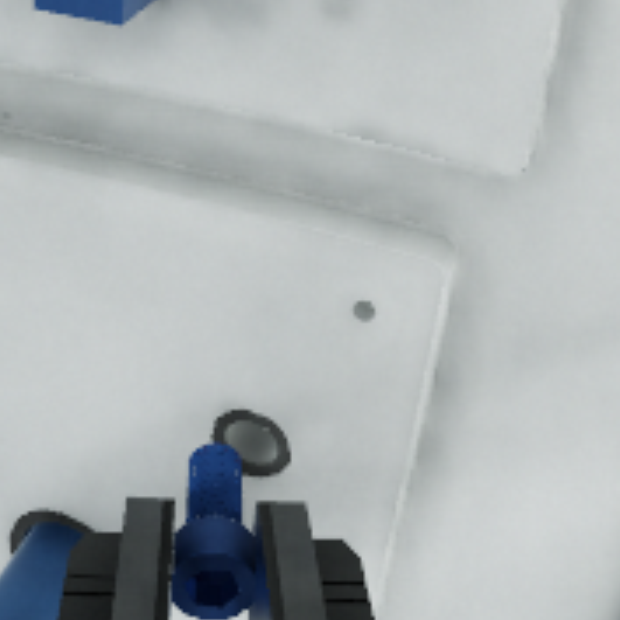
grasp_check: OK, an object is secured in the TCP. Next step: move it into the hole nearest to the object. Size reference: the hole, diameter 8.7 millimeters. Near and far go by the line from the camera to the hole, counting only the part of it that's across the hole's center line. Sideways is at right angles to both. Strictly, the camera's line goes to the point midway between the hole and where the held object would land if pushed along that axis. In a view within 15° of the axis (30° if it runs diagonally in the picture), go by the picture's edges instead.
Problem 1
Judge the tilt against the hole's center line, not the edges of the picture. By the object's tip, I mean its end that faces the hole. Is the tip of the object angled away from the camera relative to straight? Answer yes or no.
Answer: yes
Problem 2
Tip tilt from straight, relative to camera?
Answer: 9° away from the camera.
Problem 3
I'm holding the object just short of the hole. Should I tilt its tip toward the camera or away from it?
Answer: Toward the camera.
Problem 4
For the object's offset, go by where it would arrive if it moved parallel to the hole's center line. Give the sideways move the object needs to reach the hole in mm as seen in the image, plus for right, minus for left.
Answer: +3.3 mm
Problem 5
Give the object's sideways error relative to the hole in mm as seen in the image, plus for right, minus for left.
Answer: -3.3 mm
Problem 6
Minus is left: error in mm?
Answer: -3.3 mm
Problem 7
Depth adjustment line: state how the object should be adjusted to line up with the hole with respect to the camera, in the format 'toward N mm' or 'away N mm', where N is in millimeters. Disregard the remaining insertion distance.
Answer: toward 1.9 mm
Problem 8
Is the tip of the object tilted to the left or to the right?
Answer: The tip is tilted to the left.
